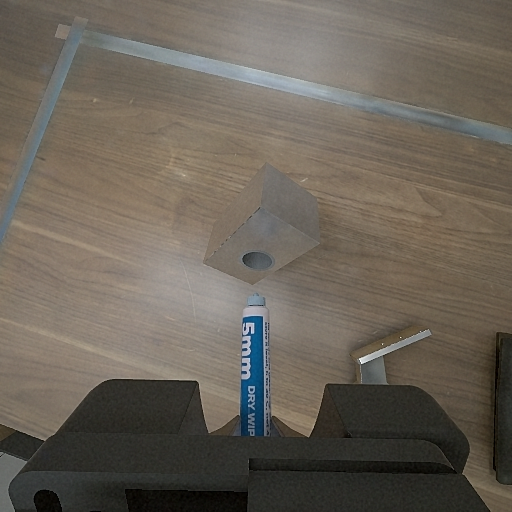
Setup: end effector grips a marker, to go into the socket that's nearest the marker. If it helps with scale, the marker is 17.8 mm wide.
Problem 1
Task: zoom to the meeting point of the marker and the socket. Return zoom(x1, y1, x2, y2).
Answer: zoom(160, 200, 340, 380)
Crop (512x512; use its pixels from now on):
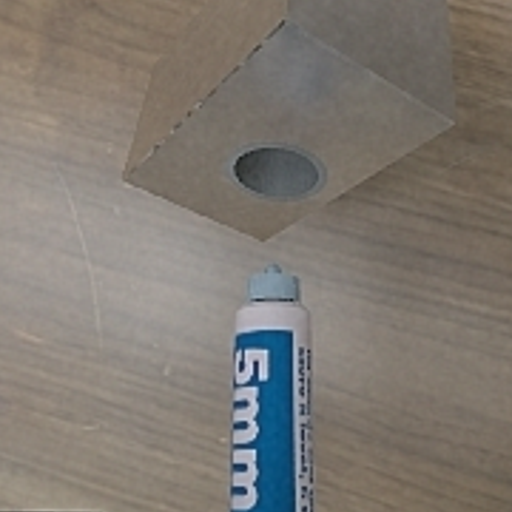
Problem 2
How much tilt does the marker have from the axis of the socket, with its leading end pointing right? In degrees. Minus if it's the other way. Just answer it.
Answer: -6
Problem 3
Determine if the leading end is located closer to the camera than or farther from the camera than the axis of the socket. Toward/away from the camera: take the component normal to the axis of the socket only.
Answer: farther
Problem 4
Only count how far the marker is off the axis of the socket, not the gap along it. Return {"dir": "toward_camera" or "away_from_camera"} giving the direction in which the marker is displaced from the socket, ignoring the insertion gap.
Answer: {"dir": "away_from_camera"}
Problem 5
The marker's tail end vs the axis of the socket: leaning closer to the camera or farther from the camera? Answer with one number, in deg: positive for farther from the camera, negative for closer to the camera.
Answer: 10
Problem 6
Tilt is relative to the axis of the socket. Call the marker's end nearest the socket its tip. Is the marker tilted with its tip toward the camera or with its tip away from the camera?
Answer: It's tilted 10° with its tip toward the camera.
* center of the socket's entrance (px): (276, 173)
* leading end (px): (273, 263)
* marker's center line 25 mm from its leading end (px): (273, 370)
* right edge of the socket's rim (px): (318, 178)
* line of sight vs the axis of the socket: 55°
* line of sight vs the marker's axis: 73°
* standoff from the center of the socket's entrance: 22 mm
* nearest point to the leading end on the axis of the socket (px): (266, 249)
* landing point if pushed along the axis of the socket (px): (282, 188)
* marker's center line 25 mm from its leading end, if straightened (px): (261, 364)
